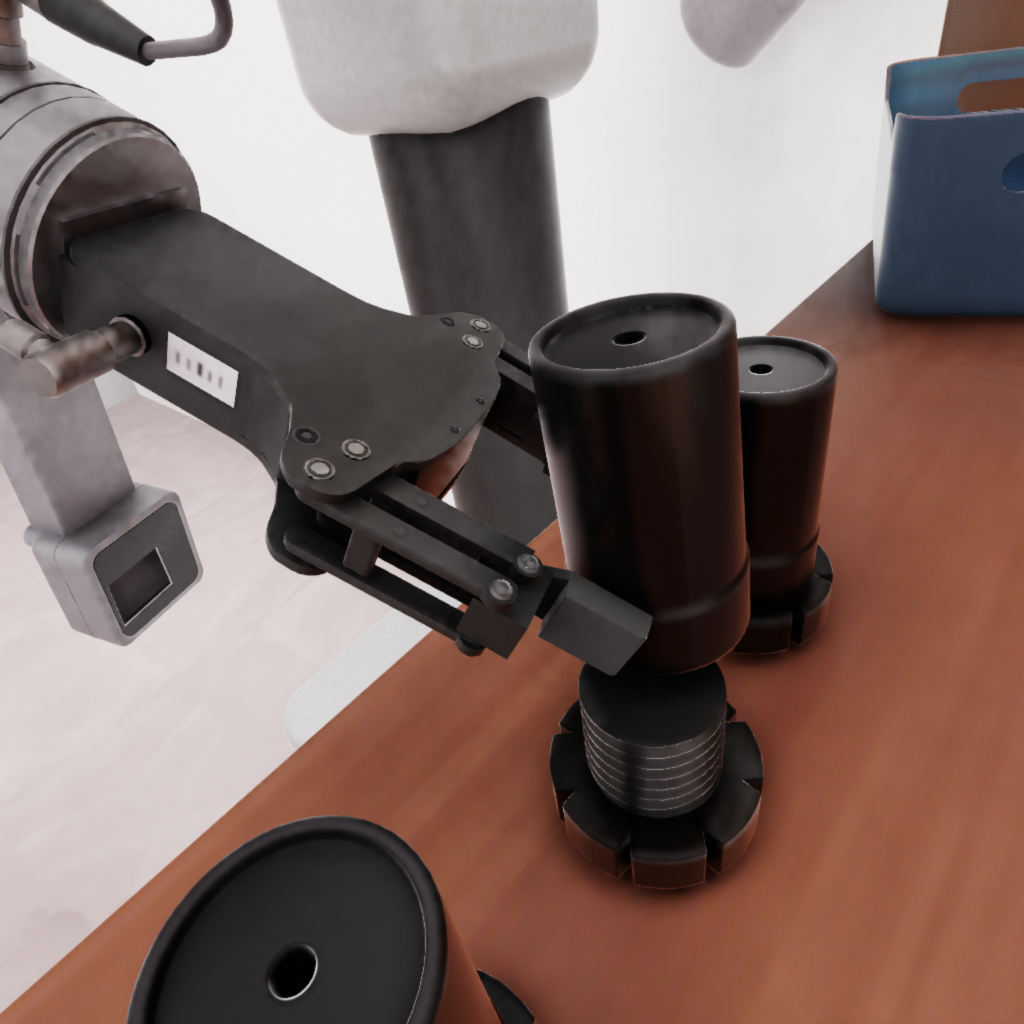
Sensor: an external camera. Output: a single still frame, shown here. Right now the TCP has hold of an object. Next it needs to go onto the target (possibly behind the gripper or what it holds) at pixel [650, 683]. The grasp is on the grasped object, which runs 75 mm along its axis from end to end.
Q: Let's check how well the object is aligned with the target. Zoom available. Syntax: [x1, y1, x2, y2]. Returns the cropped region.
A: [390, 300, 1000, 910]
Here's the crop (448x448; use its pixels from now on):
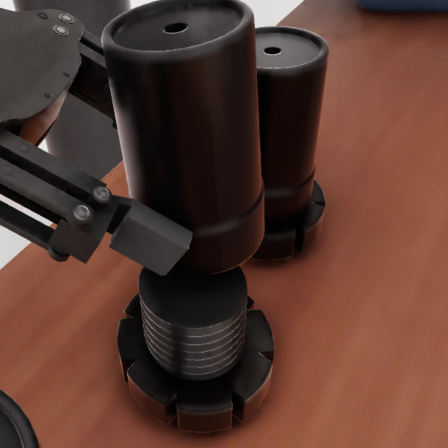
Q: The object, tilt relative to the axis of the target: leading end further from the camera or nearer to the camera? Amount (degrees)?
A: 1° nearer
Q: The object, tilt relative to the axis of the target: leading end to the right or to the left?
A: right
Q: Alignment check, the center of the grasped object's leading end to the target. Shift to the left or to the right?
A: left
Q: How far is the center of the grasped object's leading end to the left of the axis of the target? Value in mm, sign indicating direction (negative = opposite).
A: -3
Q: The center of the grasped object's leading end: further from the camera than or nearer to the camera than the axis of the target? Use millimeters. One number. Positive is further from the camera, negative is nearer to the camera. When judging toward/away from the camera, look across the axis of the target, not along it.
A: 17
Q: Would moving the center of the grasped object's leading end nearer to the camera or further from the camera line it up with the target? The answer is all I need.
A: nearer
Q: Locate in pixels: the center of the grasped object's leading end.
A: (198, 227)
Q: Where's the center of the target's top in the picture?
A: (191, 281)
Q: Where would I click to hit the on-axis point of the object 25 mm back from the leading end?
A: (192, 170)
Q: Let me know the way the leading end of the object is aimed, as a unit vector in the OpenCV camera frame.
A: [0.20, 0.80, 0.56]
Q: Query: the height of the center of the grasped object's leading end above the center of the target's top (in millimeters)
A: 8
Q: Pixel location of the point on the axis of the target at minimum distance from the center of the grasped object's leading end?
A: (190, 265)
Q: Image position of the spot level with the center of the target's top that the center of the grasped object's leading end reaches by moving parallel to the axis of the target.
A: (198, 243)
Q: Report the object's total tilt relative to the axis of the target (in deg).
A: 4
